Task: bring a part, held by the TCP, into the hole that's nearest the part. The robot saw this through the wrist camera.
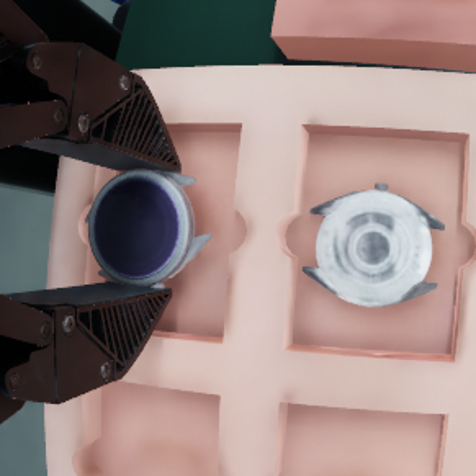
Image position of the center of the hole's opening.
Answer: (156, 229)
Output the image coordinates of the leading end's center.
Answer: (147, 228)
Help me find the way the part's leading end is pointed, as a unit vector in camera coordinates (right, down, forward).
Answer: [0.10, 0.04, 0.99]
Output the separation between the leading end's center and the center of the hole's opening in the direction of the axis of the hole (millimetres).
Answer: 2 mm
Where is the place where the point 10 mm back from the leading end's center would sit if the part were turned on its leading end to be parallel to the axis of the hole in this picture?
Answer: (135, 227)
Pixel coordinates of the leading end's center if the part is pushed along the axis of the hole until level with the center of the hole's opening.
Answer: (149, 228)
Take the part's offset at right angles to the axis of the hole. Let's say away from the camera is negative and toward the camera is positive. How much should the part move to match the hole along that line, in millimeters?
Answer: +3 mm
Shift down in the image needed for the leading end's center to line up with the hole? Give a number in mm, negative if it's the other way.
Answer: 0
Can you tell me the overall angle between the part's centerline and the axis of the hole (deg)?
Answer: 1°
